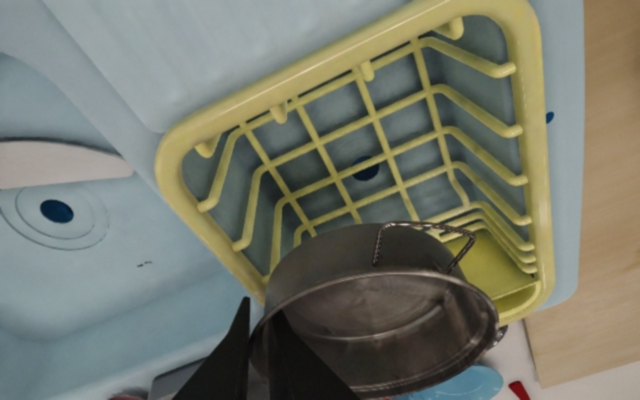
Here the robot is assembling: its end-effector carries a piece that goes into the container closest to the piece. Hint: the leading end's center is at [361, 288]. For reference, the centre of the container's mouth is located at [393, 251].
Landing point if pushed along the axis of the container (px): [359, 279]
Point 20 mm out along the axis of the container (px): [406, 285]
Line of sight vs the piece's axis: 54°
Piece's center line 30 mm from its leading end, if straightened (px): [375, 346]
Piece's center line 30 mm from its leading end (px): [372, 349]
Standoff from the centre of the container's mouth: 5.3 mm
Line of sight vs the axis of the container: 47°
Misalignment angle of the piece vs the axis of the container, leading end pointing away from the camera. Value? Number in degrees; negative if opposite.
-3
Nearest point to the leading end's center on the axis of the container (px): [396, 259]
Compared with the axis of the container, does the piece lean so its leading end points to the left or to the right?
Right
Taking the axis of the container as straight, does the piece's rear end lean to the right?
No
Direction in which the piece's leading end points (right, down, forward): [-0.06, -0.64, 0.77]
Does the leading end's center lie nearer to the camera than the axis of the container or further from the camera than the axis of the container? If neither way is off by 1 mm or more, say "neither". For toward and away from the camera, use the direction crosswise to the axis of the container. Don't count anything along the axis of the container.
Further
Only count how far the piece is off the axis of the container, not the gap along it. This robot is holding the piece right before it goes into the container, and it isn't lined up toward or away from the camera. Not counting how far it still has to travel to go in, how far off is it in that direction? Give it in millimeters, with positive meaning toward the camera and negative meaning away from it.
-12.5 mm
